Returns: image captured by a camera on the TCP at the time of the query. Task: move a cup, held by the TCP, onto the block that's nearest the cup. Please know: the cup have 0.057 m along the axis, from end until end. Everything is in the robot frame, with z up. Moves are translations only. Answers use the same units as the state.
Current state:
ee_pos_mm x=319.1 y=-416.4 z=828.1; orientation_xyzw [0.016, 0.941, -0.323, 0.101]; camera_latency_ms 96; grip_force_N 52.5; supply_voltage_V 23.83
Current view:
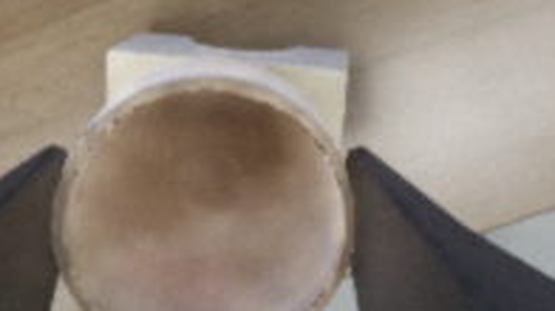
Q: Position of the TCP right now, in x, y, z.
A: x=319.1 y=-416.4 z=828.1
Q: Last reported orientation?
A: [0.016, 0.941, -0.323, 0.101]
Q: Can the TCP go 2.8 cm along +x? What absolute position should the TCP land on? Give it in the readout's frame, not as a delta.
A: x=347.1 y=-416.4 z=828.1
